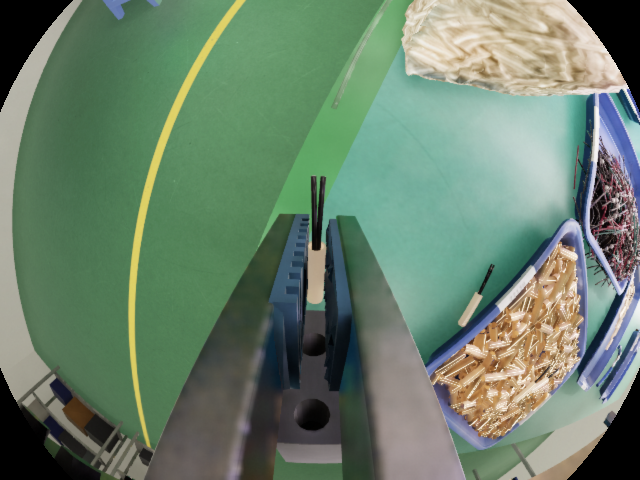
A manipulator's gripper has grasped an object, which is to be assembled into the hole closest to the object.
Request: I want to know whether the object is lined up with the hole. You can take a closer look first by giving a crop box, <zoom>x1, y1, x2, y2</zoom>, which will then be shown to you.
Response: <zoom>200, 220, 390, 410</zoom>
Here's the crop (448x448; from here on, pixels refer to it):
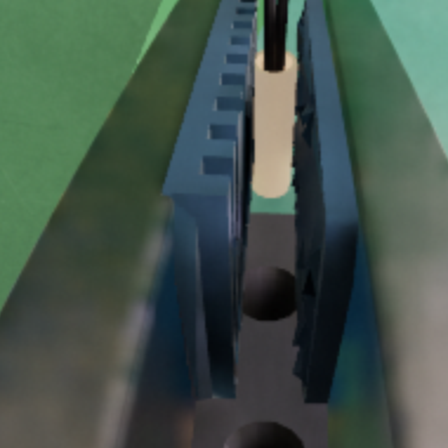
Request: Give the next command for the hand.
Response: Tilt the object's tail end 5° away from the camera, pivoting on its leading end. Move the object 4.4 mm toward the camera. Then guide it straight in.
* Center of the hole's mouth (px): (268, 292)
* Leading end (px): (270, 189)
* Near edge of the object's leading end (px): (270, 203)
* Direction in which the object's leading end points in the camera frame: [-0.03, 0.84, 0.54]
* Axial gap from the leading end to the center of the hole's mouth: 20.1 mm
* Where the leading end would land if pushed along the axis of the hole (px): (268, 272)
